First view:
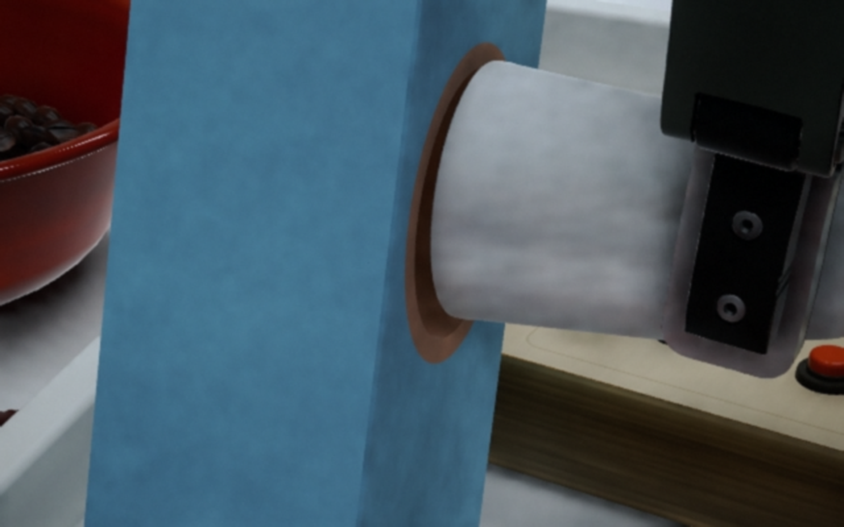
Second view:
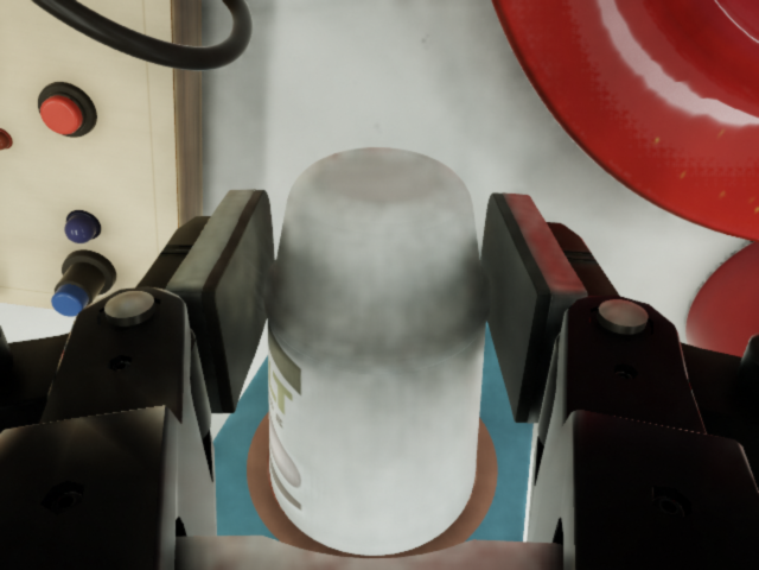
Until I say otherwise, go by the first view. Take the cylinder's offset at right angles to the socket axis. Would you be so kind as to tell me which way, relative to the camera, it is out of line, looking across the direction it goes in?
Toward the camera

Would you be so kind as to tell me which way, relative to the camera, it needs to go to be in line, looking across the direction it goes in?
Away from the camera

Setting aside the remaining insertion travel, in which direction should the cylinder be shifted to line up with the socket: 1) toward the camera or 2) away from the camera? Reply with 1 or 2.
2

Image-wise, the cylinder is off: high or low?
High

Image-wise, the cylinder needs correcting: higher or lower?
Lower
